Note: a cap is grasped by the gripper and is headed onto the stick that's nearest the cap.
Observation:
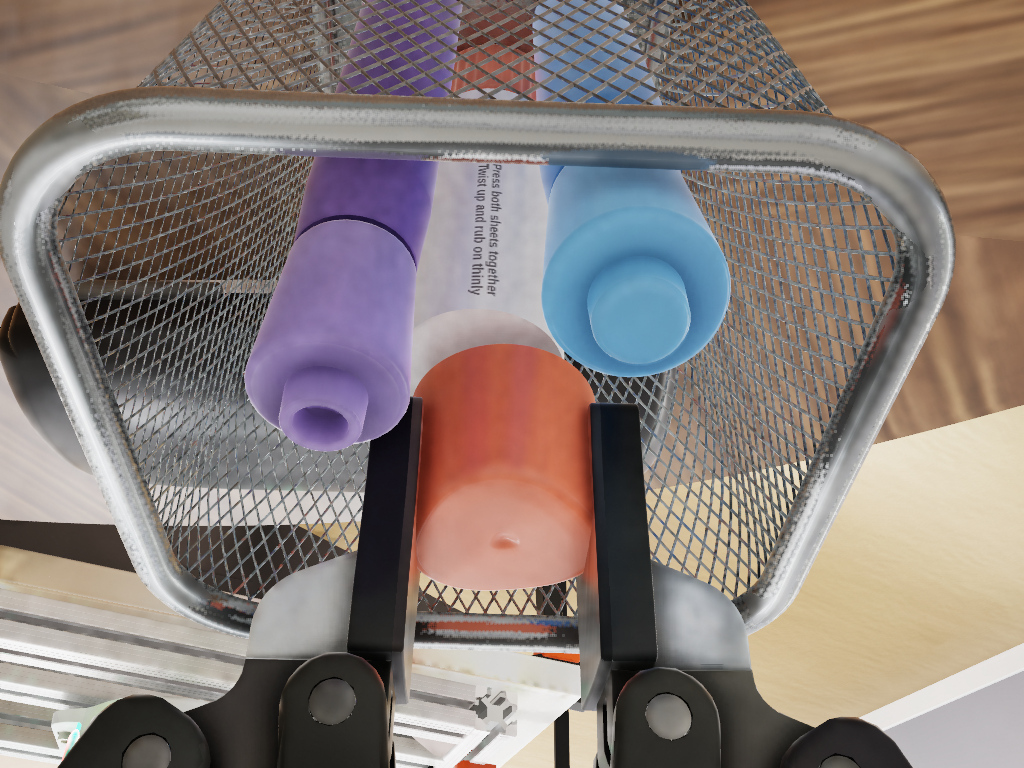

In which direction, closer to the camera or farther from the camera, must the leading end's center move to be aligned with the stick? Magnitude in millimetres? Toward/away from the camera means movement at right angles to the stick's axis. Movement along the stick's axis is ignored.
closer, 3 mm

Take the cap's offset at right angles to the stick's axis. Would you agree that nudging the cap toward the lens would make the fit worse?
No

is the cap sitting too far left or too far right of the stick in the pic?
too far right

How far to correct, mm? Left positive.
4 mm

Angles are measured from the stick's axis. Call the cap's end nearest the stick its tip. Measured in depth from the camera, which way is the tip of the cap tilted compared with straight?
Away from the camera

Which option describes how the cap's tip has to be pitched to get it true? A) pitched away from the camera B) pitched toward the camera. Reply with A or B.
B

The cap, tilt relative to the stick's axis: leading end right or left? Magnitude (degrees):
left, 1°
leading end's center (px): (503, 411)
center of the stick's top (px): (479, 372)
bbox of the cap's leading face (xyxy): [411, 342, 595, 471]
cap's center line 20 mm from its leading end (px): (504, 515)
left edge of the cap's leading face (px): (411, 409)
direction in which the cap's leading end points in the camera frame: [-0.01, -0.70, 0.72]
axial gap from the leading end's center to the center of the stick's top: 6 mm
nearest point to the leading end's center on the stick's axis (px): (477, 398)
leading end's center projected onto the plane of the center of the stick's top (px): (504, 384)
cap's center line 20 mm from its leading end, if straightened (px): (500, 518)
